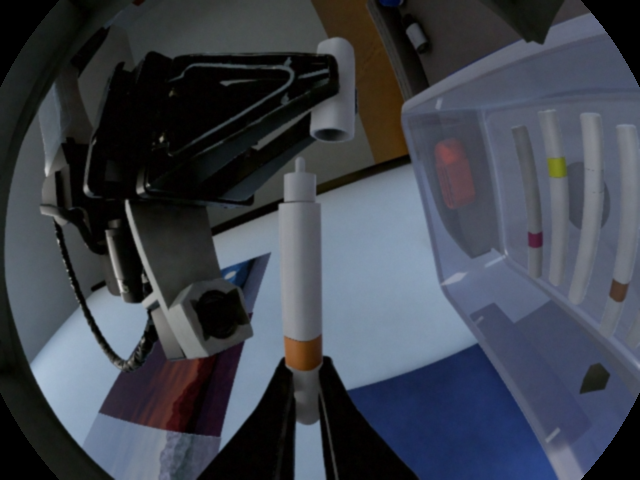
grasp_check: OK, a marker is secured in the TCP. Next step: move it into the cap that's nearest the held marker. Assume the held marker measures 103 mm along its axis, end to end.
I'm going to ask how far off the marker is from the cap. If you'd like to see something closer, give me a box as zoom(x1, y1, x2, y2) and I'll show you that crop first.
zoom(210, 80, 410, 280)
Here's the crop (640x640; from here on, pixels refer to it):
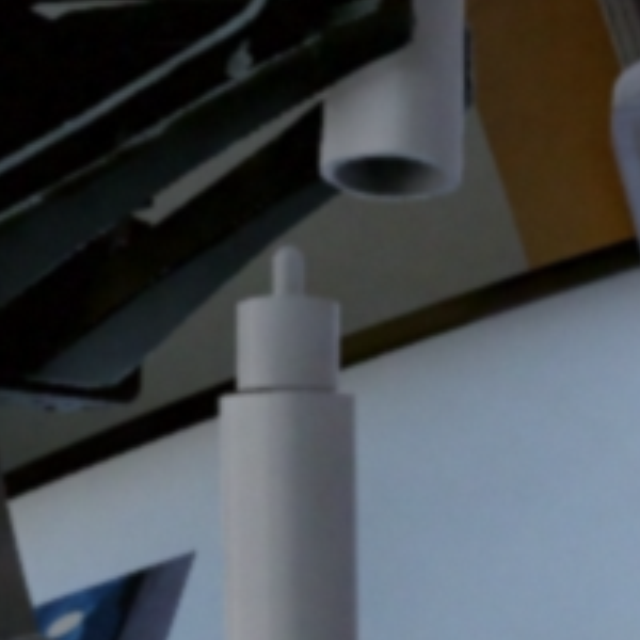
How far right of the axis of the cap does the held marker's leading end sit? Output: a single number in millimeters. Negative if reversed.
-9.8
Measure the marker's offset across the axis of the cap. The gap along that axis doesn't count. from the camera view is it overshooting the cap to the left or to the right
to the left
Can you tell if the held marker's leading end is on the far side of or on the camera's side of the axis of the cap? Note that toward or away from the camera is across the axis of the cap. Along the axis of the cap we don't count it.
Far side
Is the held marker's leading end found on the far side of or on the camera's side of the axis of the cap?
Far side
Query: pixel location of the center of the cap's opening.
(390,177)
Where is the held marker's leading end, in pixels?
(288,246)
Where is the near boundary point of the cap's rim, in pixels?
(395,155)
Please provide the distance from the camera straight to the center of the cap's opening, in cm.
7.8 cm
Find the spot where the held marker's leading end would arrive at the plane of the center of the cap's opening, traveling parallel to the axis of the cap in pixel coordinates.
(292,194)
